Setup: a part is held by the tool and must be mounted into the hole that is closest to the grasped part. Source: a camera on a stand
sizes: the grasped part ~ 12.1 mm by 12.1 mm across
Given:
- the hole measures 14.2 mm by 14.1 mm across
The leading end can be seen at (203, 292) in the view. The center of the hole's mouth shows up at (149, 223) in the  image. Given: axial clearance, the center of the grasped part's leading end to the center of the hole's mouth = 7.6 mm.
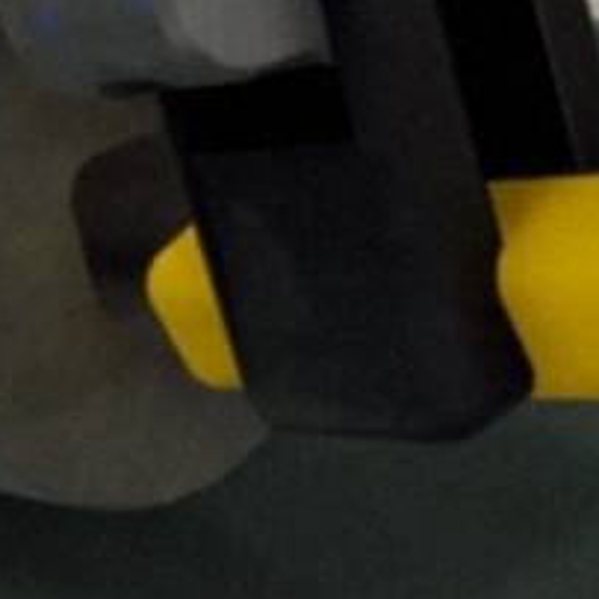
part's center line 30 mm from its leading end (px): (489, 287)
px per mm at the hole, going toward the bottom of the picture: 12.4
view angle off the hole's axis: 40.6°
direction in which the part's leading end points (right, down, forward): [-0.69, 0.07, 0.72]
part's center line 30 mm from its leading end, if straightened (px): (498, 319)
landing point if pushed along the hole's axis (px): (140, 287)
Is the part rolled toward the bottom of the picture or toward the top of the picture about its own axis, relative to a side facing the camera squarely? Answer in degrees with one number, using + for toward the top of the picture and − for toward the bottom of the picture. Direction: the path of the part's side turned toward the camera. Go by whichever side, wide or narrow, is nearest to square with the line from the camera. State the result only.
-34.9
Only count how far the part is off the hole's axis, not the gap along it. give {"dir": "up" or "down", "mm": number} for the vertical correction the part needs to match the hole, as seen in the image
{"dir": "up", "mm": 5.1}
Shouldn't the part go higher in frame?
Yes
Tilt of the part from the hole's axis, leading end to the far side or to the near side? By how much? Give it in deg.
far side, 1.9°
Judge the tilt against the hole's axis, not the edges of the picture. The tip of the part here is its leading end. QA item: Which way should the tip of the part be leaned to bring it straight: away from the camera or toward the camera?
The tip should be leaned 1.9° toward the camera.
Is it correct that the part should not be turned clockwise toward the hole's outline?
No
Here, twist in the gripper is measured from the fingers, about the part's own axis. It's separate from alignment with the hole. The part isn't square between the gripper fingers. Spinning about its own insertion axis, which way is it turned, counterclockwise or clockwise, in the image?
counterclockwise
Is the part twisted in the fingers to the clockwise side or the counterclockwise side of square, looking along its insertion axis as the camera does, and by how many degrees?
the counterclockwise side, 13.6 degrees
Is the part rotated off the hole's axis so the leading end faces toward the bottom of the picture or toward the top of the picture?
down
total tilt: 4.5°
